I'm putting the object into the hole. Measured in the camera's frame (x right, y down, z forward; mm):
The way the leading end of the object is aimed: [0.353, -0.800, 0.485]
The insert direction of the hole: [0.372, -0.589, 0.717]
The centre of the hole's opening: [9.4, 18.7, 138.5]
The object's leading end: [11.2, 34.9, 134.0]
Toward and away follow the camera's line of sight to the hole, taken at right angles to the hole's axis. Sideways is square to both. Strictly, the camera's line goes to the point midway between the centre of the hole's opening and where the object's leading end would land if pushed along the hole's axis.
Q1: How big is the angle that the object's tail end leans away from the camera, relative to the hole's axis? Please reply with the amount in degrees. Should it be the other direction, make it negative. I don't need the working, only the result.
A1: +17.7

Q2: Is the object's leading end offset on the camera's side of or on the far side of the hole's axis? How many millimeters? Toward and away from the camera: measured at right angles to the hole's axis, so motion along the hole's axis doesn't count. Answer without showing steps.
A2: 8.0 mm to the far side

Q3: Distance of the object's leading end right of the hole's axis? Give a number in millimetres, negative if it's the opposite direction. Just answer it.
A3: +8.7
